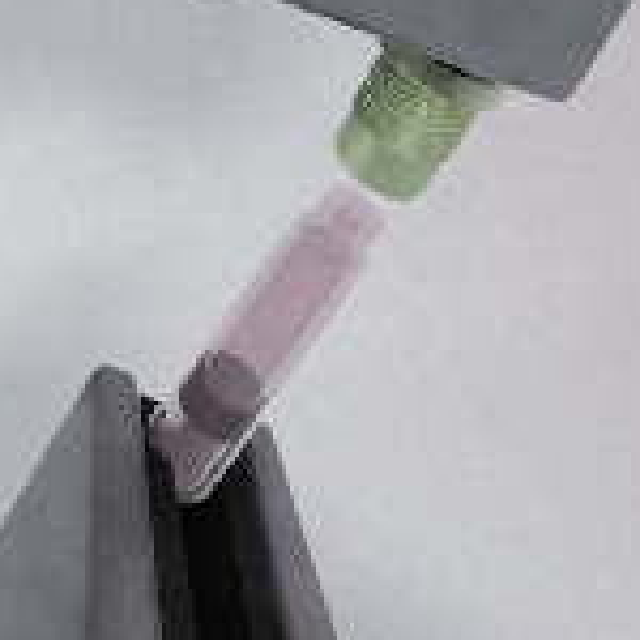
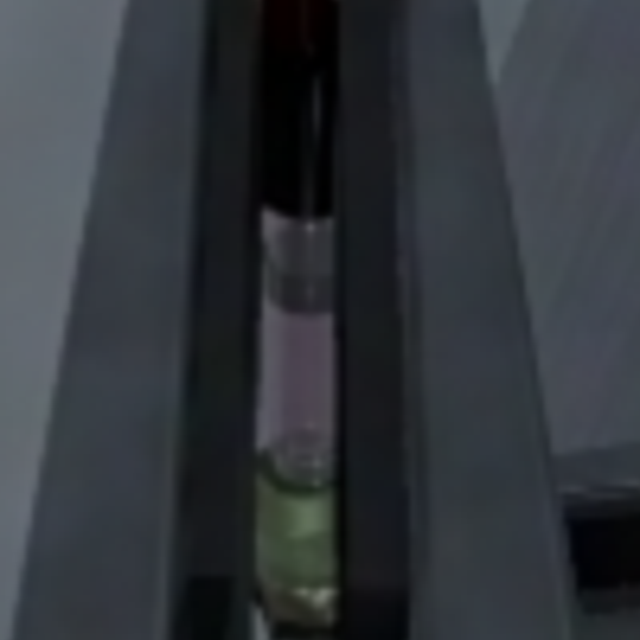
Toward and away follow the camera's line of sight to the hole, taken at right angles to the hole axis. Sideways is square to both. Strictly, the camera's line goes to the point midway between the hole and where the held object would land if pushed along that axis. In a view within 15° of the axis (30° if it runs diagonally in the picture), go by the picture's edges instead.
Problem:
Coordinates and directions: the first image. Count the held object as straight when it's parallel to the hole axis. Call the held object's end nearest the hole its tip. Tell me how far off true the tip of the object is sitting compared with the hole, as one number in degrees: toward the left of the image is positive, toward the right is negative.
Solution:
-3.9°
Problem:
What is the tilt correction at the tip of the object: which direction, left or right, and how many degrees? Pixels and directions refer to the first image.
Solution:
Left, 3.9°
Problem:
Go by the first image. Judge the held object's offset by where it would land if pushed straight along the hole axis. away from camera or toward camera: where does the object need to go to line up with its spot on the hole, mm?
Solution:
away from camera, 2.3 mm
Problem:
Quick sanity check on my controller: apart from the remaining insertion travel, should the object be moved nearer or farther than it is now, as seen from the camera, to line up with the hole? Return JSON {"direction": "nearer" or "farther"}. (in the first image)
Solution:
{"direction": "farther"}
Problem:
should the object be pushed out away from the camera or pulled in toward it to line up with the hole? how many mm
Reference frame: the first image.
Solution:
pushed out away from the camera, 2.3 mm
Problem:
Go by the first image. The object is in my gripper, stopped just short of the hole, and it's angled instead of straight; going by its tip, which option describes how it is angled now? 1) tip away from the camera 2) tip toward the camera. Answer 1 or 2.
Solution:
1
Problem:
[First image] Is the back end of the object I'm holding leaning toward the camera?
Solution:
Yes.
